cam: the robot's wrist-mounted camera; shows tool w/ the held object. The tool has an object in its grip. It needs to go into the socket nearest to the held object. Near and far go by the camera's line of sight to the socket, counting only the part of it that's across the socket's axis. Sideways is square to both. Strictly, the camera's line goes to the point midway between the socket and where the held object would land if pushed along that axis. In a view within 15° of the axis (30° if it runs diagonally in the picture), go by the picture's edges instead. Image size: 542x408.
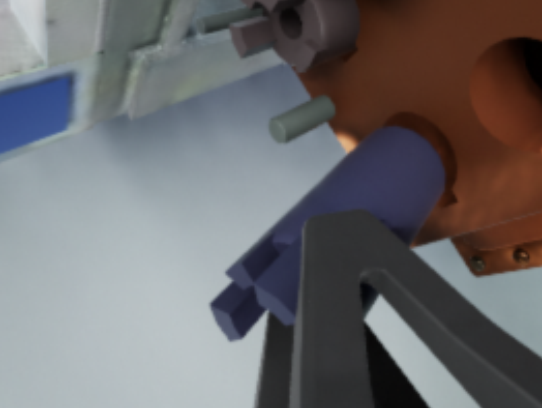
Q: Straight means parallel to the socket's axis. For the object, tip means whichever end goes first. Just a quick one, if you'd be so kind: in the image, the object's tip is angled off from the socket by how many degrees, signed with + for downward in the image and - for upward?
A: -9°
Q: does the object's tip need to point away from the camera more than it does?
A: no
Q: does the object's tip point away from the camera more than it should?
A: yes
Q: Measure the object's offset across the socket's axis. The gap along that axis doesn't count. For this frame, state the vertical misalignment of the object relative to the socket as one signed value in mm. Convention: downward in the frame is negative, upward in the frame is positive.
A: +2 mm
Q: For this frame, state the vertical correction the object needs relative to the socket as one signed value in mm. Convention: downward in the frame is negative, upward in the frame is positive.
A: -2 mm
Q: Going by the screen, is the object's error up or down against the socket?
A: The error is up on the screen.
